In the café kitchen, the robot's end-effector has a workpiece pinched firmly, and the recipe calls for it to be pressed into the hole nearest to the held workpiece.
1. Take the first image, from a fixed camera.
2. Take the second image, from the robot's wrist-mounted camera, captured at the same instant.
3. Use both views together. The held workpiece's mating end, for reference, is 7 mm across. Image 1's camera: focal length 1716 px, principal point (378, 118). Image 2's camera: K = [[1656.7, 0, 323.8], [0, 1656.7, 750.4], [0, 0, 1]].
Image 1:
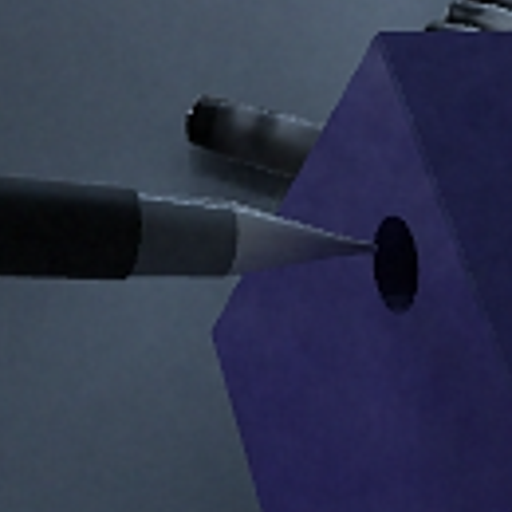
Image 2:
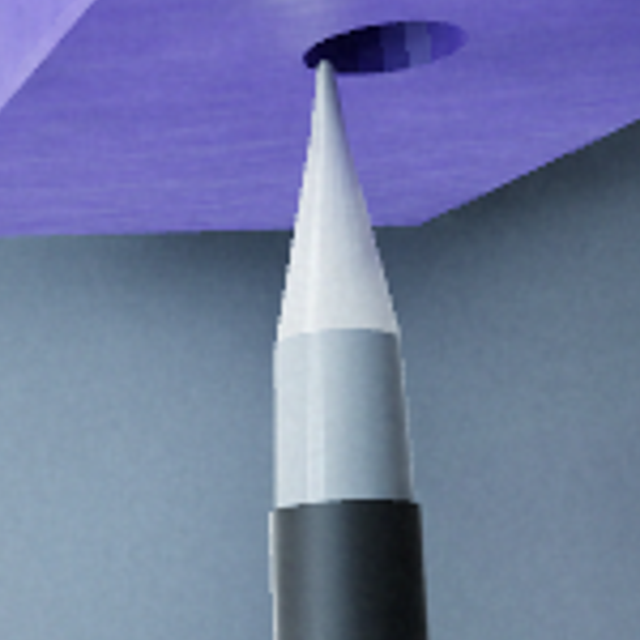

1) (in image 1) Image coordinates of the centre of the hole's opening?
(395, 264)
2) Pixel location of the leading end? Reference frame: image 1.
(376, 248)
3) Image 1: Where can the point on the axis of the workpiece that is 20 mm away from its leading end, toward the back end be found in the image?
(169, 235)
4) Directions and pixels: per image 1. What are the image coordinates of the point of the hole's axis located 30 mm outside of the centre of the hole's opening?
(72, 291)
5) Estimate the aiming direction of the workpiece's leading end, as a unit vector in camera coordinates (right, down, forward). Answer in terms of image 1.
[0.89, 0.09, 0.44]
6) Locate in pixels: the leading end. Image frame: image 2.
(325, 64)
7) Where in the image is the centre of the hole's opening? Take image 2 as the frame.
(385, 49)
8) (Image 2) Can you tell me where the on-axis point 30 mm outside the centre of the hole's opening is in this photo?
(446, 605)
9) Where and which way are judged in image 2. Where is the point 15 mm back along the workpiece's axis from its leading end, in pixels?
(338, 343)
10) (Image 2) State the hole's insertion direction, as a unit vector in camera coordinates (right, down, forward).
[-0.12, -0.99, -0.12]
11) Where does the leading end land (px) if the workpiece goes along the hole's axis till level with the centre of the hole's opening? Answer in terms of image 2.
(325, 58)
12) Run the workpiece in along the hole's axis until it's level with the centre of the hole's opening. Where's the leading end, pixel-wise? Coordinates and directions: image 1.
(379, 248)
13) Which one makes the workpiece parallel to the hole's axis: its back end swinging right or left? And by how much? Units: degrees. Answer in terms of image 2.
4 deg right
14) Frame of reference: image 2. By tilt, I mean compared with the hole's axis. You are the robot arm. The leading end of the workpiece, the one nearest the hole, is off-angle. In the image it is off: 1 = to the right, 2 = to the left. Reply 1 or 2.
1
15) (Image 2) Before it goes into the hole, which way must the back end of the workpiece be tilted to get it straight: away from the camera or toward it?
The back end must be tilted 6° away from the camera.
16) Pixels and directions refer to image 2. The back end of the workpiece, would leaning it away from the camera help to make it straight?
Yes
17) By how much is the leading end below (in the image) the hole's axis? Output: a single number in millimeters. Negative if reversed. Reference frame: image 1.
-1.6
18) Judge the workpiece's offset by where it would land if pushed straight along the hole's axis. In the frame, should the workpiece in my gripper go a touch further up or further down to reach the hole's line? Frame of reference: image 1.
down
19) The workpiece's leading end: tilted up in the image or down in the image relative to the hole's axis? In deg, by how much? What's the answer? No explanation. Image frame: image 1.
7 deg down
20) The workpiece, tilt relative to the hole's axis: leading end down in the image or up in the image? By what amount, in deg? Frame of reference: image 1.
7 deg down
